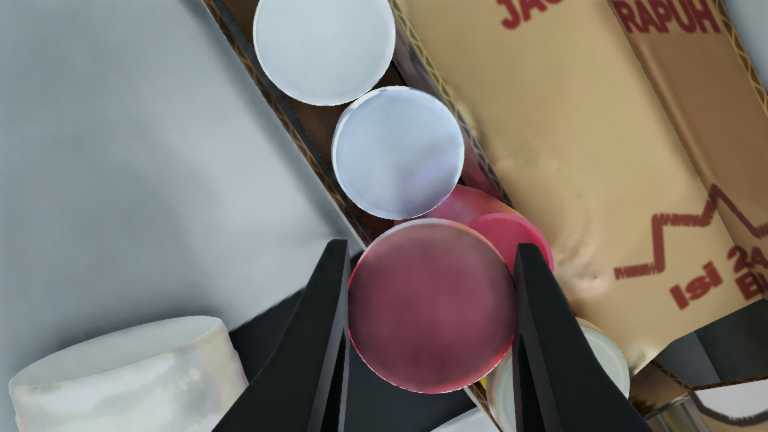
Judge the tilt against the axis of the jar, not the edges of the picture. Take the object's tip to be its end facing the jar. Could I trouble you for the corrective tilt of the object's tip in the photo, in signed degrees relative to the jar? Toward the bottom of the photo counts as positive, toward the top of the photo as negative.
-7°

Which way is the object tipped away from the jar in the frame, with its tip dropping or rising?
dropping

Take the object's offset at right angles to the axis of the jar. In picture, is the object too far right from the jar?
No

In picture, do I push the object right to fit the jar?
Yes

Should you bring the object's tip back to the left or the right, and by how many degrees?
The left, 14°

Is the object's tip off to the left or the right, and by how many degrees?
The right, 14°
